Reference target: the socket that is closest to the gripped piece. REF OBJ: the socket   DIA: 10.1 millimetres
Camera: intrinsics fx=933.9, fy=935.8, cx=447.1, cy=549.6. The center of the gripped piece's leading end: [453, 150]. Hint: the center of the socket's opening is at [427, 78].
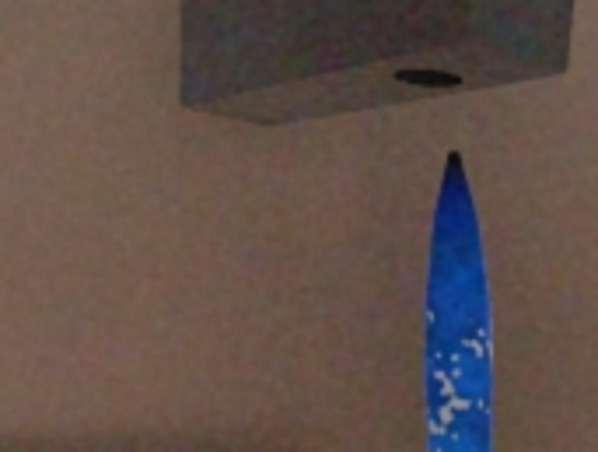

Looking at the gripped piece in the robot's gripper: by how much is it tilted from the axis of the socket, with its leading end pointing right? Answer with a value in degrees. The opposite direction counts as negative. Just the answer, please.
-5.5
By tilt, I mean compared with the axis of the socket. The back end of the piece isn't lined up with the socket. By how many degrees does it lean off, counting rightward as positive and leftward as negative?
+5.5°
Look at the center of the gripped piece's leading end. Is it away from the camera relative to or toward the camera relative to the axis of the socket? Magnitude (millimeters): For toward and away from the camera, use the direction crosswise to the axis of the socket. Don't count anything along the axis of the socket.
Away, 5.6 mm
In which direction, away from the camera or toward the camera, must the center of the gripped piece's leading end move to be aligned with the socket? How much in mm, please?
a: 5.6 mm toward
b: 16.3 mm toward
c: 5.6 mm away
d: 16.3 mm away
a
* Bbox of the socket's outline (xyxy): [392, 68, 462, 87]
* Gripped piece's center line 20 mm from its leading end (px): [456, 287]
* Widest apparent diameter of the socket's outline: 70 px
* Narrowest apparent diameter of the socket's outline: 17 px
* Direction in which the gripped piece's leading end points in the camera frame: [-0.02, -0.97, -0.25]
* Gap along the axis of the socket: 8.5 mm
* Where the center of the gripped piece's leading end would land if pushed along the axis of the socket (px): [458, 90]
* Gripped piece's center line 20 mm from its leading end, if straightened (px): [444, 287]
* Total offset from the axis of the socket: 7.2 mm
